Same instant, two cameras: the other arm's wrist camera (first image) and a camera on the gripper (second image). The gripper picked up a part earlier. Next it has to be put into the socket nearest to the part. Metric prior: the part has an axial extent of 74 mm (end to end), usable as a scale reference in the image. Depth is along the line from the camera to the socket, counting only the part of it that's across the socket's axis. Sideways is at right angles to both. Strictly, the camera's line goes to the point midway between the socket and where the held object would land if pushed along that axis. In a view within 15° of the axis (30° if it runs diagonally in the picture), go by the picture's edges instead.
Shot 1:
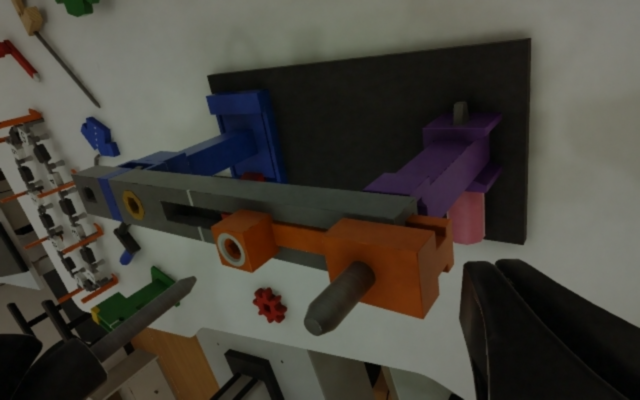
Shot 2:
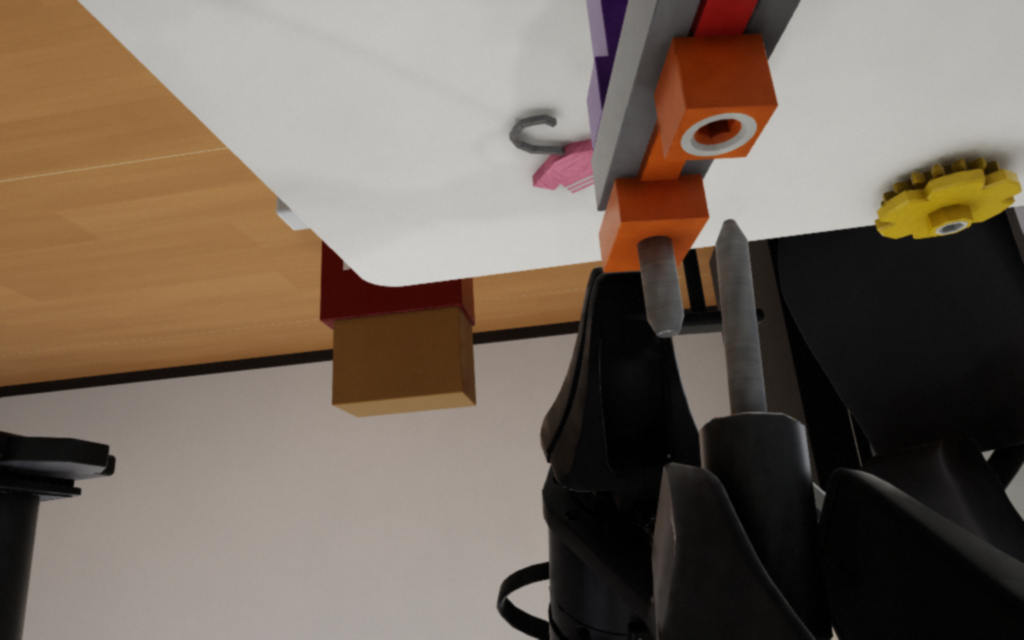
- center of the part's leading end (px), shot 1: (195, 277)
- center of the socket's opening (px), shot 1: (231, 250)
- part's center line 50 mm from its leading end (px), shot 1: (60, 383)
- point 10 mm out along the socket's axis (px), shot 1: (212, 262)
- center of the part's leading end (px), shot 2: (729, 220)
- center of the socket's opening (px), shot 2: (718, 135)
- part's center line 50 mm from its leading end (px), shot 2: (755, 481)
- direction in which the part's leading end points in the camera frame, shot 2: [0.03, -0.93, 0.38]
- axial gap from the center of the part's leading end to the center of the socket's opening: 1.9 cm
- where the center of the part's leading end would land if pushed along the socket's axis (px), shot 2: (712, 137)
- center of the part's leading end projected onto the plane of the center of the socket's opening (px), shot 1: (232, 252)

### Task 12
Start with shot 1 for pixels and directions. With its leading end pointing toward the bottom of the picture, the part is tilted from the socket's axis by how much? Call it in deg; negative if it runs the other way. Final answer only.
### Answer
-3

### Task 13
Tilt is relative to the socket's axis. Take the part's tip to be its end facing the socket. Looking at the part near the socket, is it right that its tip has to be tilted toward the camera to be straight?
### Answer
No

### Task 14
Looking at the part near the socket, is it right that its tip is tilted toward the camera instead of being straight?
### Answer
Yes
